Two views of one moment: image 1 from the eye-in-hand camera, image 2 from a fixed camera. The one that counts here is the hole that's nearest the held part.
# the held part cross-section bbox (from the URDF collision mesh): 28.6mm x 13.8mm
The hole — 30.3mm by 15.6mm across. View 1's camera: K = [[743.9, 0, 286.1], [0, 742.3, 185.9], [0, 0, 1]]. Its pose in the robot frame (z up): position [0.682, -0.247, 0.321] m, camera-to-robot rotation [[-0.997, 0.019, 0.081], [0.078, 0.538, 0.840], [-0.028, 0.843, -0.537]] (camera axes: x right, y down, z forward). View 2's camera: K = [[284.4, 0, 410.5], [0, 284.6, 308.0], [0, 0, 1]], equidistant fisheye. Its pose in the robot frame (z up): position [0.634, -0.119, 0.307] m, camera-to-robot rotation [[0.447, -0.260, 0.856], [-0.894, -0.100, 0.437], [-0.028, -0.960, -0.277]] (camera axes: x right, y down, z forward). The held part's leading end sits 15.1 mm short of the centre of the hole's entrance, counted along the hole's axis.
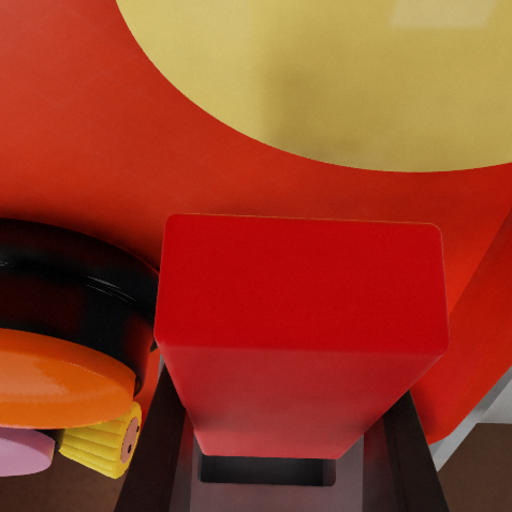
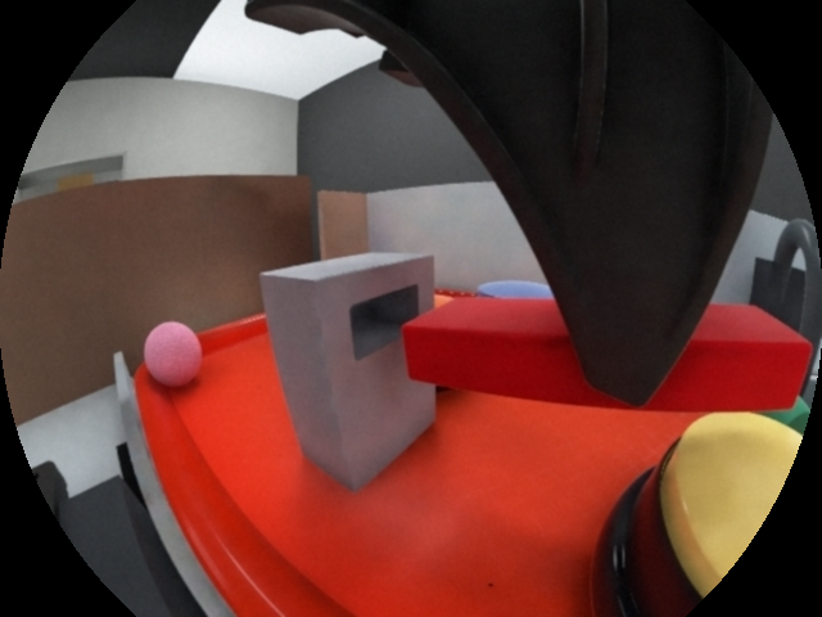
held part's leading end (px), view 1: (272, 422)
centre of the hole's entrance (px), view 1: (267, 447)
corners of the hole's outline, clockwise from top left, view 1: (202, 409), (334, 415), (336, 486), (196, 482)
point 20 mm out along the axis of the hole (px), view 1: (273, 423)
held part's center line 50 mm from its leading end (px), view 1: (284, 368)
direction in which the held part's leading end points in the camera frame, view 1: [-0.05, 0.44, 0.90]
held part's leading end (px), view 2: (433, 333)
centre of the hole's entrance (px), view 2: (389, 318)
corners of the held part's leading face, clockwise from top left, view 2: (398, 325), (455, 296), (458, 339), (406, 381)
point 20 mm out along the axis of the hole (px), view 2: (450, 331)
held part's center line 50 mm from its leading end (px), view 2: (636, 347)
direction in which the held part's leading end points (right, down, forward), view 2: [-0.82, -0.03, 0.57]
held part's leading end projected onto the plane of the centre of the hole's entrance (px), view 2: (389, 324)
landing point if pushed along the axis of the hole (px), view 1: (268, 440)
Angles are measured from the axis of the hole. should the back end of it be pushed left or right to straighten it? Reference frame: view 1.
right
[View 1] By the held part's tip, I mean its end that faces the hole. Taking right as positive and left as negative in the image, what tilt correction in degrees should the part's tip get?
-2°
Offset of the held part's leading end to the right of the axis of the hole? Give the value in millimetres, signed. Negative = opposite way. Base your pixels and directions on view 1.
0
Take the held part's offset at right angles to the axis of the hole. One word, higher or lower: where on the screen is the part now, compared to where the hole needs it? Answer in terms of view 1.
higher
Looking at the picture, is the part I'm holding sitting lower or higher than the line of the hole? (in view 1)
higher
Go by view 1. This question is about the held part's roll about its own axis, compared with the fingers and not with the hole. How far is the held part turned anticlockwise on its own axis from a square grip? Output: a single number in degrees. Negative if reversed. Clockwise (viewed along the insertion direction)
0
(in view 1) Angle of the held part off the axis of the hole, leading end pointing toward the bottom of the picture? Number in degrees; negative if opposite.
-6
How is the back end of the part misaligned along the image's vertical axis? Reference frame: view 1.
Tilted down
